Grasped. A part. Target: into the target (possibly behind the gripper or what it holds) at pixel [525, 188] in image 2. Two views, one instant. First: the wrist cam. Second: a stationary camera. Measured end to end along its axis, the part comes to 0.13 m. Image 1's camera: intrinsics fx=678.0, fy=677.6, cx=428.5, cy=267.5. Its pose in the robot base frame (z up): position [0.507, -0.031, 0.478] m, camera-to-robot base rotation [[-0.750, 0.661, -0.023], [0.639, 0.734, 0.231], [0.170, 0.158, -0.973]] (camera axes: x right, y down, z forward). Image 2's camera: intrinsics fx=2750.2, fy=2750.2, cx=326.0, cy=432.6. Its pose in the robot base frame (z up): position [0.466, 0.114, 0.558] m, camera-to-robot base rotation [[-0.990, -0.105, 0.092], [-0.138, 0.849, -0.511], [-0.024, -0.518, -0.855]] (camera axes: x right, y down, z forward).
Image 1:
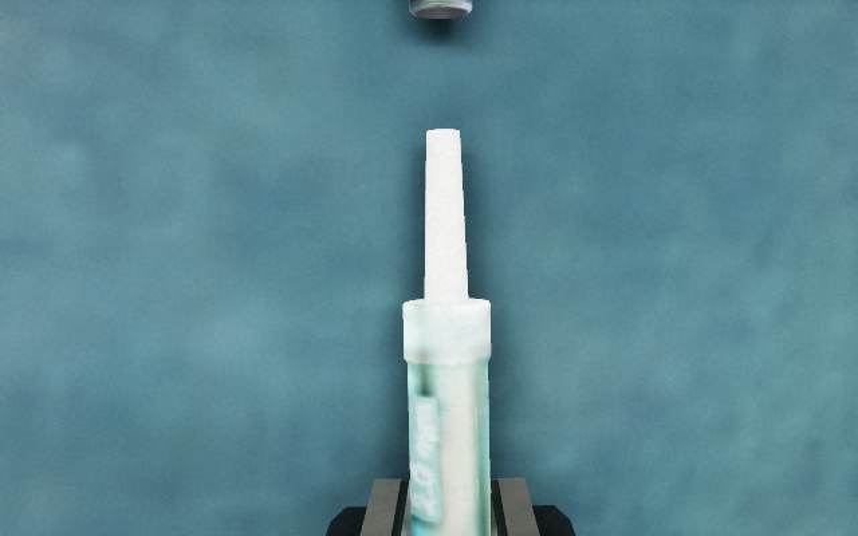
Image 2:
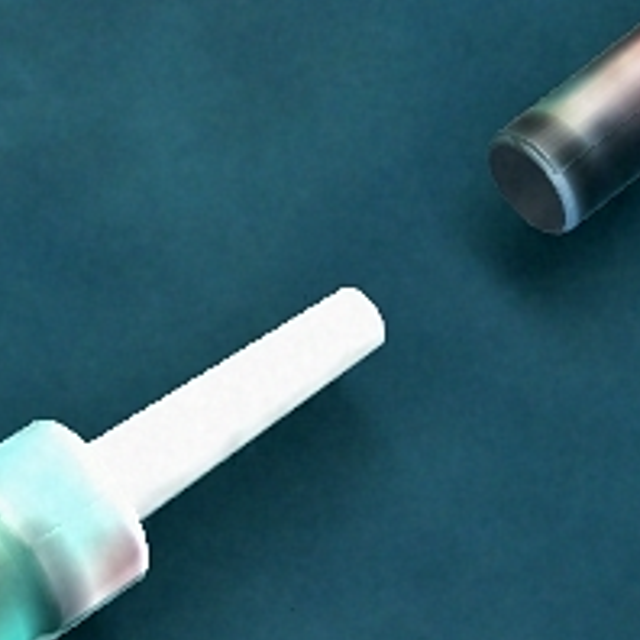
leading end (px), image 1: (443, 131)
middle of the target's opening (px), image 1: (440, 13)
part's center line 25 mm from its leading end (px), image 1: (445, 270)
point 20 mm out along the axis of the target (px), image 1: (441, 129)
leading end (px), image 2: (362, 316)
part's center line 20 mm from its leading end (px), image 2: (189, 432)
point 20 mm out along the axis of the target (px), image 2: (364, 313)
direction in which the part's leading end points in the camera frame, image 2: [0.74, -0.51, 0.43]
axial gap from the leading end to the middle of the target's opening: 20 mm
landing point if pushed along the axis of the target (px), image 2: (527, 187)
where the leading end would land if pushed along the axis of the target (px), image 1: (441, 13)

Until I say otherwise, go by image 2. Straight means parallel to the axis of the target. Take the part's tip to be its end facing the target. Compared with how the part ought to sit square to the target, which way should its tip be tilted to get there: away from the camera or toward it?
Toward it

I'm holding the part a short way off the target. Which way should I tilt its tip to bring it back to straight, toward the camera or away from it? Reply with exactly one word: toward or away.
toward
